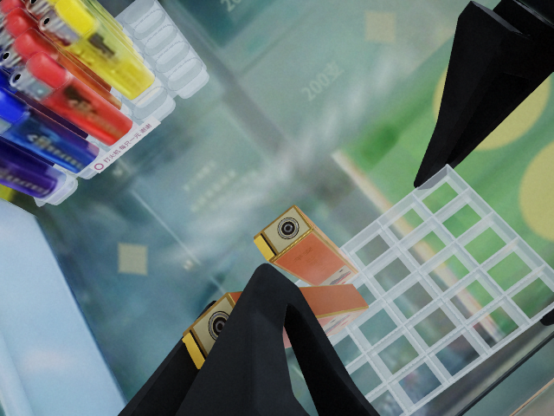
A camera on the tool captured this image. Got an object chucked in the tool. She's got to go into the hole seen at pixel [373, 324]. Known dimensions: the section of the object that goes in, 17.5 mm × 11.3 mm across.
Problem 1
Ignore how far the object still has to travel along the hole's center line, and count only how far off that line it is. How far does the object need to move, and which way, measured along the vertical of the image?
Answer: 4.1 mm toward the bottom
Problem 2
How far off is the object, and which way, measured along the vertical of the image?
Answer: 4.1 mm toward the top
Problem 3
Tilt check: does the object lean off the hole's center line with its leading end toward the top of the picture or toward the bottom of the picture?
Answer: up
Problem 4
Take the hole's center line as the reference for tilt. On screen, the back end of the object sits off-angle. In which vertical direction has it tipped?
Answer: Down
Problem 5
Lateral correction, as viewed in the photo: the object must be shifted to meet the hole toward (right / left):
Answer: Right
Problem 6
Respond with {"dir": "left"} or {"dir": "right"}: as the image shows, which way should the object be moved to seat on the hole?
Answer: {"dir": "right"}
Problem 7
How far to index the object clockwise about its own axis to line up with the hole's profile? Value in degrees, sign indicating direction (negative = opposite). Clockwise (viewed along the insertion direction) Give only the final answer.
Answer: -1
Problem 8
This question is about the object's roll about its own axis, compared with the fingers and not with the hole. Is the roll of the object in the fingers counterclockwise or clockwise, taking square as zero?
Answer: counterclockwise
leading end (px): x=344, y=308
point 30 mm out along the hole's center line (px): x=359, y=317
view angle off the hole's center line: 10°
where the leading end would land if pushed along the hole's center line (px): x=356, y=315
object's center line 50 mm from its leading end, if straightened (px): x=306, y=287
